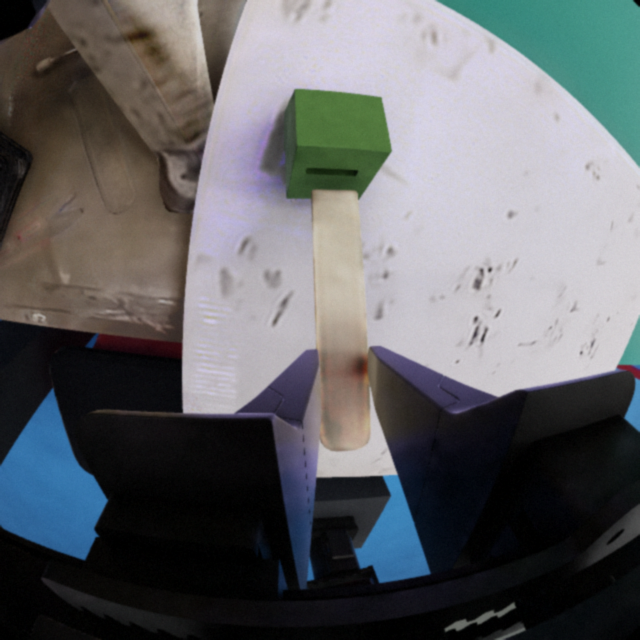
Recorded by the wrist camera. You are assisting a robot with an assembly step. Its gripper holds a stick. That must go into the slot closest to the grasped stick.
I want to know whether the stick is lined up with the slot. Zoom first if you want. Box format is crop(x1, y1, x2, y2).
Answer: crop(210, 120, 480, 390)
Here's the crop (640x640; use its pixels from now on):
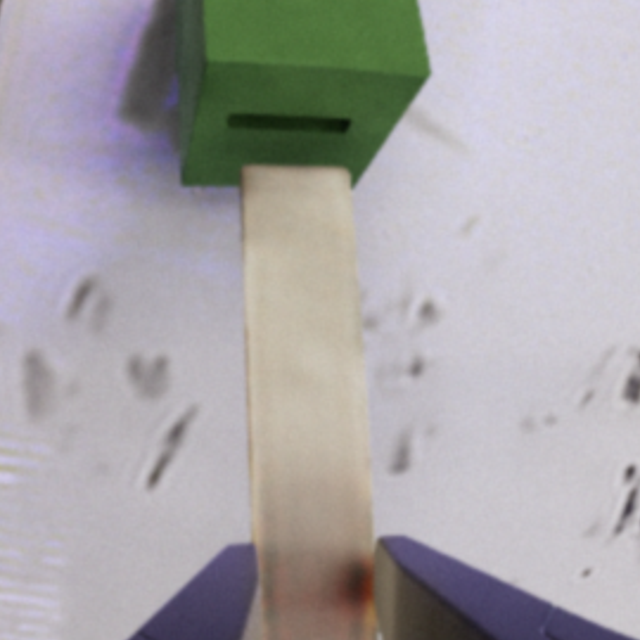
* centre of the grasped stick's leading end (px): (294, 168)
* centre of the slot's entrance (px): (288, 123)
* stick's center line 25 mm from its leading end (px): (302, 309)
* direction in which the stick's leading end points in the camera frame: [-0.04, -0.99, 0.14]
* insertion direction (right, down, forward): [-0.06, -0.99, 0.08]
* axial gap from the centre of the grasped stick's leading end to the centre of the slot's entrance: 5.7 mm
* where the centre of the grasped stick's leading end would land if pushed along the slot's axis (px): (291, 138)
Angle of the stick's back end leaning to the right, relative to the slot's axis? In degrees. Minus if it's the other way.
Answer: -1
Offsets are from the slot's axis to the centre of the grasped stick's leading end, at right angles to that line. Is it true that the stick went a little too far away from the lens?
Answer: Yes
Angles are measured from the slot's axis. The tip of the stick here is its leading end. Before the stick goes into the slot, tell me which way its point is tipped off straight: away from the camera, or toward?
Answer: Away
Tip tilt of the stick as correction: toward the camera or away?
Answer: As correction, the tip should be tilted 3° toward the camera.
